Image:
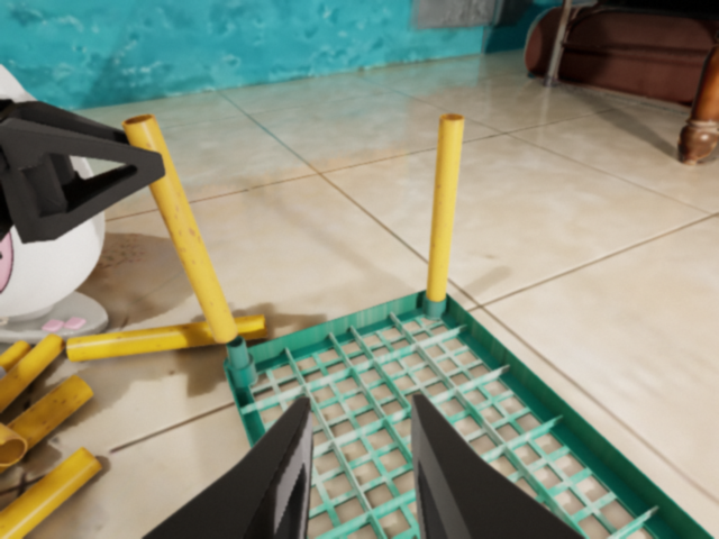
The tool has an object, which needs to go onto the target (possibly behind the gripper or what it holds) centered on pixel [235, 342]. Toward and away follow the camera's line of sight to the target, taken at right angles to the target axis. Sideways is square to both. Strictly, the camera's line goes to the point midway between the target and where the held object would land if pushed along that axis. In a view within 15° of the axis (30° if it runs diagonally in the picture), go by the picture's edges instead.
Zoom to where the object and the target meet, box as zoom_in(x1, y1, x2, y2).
zoom_in(160, 280, 280, 400)
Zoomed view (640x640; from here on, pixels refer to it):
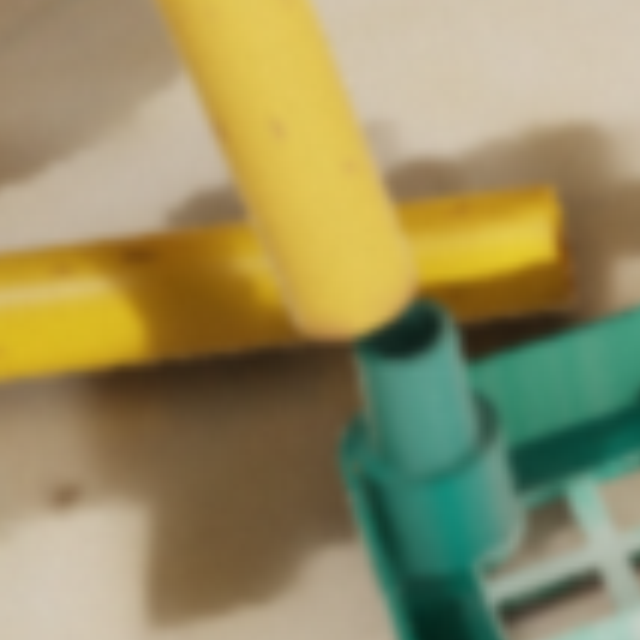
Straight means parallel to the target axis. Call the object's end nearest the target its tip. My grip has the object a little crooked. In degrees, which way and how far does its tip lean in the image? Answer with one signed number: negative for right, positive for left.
-7°
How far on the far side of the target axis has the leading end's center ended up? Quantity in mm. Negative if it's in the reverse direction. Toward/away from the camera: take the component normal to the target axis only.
5
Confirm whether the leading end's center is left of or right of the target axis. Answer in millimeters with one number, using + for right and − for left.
-6
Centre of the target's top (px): (403, 332)
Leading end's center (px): (355, 294)
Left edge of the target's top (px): (351, 345)
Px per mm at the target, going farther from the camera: 4.2
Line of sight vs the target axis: 49°
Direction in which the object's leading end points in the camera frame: [0.14, 0.81, 0.57]
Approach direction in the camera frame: [0.02, 0.83, 0.56]
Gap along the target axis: 6 mm
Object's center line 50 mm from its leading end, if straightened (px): (293, 32)
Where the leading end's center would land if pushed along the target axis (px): (362, 323)
